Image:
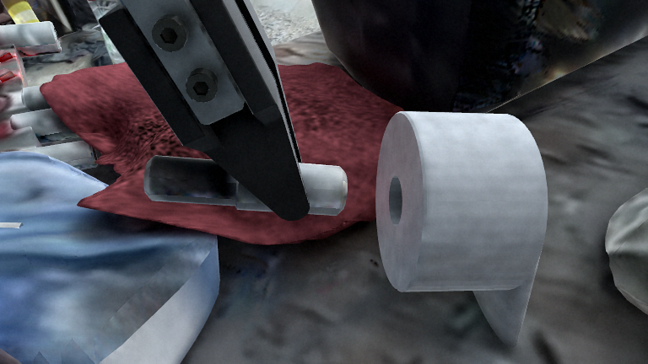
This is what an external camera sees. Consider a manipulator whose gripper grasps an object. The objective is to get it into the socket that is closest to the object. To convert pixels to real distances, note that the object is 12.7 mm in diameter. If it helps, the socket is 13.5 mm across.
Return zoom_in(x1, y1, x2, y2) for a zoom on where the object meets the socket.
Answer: zoom_in(190, 10, 510, 330)
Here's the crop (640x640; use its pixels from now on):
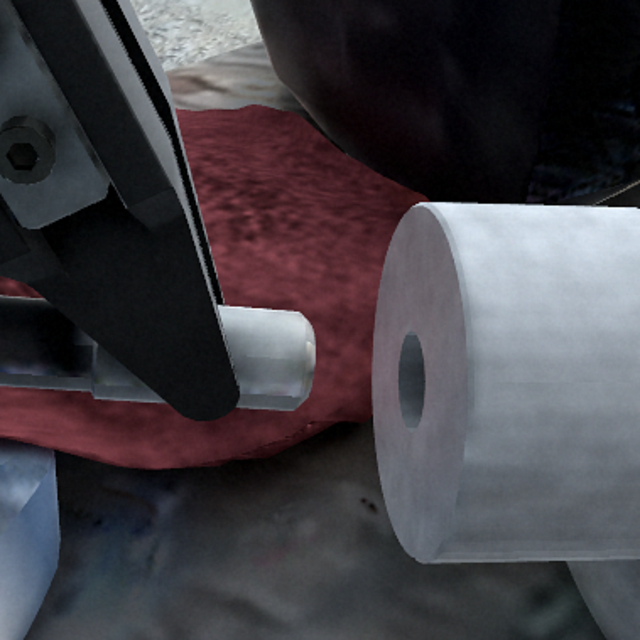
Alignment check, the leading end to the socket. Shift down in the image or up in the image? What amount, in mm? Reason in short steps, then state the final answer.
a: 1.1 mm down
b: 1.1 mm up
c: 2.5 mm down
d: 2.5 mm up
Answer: Leading end at (307,362), socket at (411,381)
Gap along the axis ≈ 14.5 mm
Pushed straight in, it lands at (415,362)
Its miss has a component of 18.6 px up in the image
Scale that way ≈ 7.5 px/mm
Offset = 18.6 / 7.5 = 2.5 mm
=> c
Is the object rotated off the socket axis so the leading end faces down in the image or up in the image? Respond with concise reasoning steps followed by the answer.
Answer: Leading end at (307,362)
30 mm back along its center line: (72,345)
If it were straight, that would be at (72,360)
The difference has a component of 14.7 px up in the image
At about 7.93 px/mm, that's 14.7 / 7.93 = 1.9 mm
Its back end leans asin(1.9 / 30) = 4° that way, so its leading end points down in the image
=> down
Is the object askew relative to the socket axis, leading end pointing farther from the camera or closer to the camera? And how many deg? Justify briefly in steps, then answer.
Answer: If it were straight, the object would be seen about 81° from end-on
It's seen about 78° from end-on
Its back end leans 81 - 78 = 3° closer to the camera, so its leading end points farther from the camera
=> farther, 3°
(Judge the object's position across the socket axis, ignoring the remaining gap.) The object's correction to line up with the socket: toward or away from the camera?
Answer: Away
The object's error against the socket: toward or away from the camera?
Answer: Toward
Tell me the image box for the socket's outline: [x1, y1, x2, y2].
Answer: [398, 330, 425, 432]
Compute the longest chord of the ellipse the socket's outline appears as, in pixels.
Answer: 102 px
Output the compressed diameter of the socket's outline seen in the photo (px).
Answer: 27 px
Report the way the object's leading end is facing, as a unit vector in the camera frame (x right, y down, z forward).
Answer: [0.98, 0.07, 0.16]
